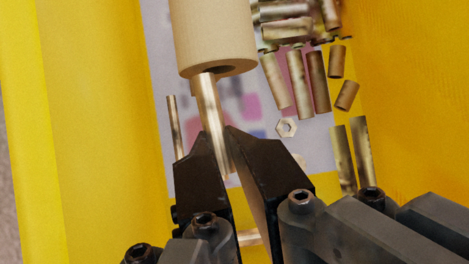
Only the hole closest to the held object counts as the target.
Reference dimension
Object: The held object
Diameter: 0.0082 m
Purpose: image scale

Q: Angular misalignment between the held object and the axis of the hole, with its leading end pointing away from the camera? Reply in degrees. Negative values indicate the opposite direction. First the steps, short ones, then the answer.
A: If it were straight, the held object would be seen about 77° from end-on
It's seen about 77° from end-on
Its back end leans 77 - 77 = 0°
Answer: 0
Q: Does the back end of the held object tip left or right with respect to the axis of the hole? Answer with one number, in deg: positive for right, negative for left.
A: +5
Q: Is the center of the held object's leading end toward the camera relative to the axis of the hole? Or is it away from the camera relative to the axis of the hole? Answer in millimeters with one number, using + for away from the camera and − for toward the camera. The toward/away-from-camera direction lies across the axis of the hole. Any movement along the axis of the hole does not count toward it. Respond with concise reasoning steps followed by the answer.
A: Leading end at [202, 75], hole at [218, 70]
Gap along the axis ≈ 2.4 mm
Pushed straight in, it lands at [201, 69]
Its miss has a component of 2.9 px toward the camera
Scale that way ≈ 0.63 px/mm
Offset = 2.9 / 0.63 = 4.6 mm
Answer: -4.6
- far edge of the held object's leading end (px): [203, 78]
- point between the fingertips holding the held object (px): [214, 133]
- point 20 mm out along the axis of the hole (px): [226, 121]
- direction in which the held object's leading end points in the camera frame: [-0.23, -0.97, 0.07]
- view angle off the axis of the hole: 77°
